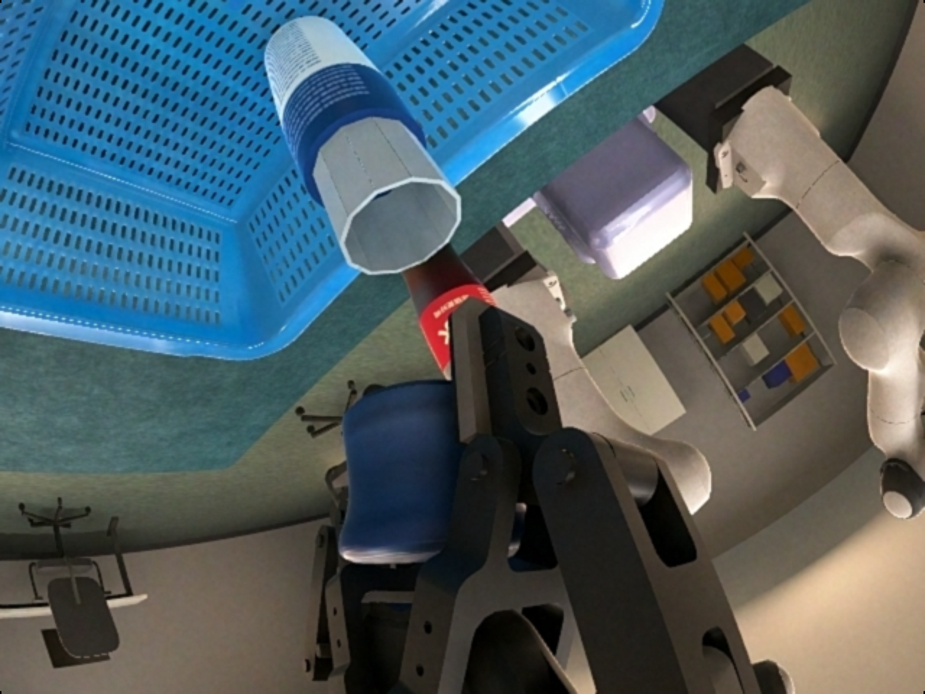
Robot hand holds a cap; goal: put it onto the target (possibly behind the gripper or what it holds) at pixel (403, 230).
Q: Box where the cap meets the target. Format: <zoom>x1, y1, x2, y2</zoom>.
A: <zoom>120, 90, 690, 660</zoom>
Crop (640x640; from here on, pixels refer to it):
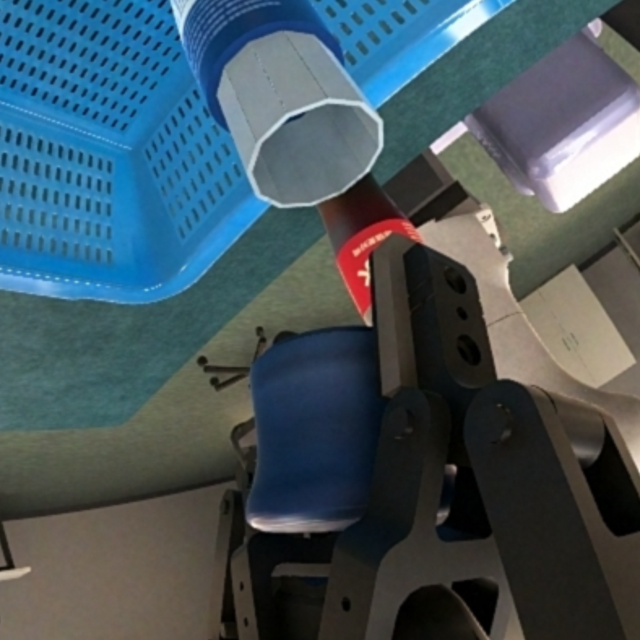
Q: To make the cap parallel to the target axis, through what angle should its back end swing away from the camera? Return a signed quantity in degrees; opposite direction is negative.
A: 11
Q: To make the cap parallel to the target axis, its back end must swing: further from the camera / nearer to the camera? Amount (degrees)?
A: 11 deg further
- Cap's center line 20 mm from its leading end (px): (350, 444)
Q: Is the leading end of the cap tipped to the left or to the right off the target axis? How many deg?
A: 17 deg right
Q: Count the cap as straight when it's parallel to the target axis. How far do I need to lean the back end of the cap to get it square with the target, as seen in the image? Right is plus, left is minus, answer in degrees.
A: 17°
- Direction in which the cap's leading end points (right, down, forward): [-0.13, -0.83, 0.54]
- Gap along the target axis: 0.048 m
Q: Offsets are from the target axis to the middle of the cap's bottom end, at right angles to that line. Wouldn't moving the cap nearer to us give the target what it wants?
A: Yes
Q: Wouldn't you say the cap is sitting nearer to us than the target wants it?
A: No
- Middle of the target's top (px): (318, 158)
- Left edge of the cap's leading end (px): (265, 379)
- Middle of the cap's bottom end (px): (341, 366)
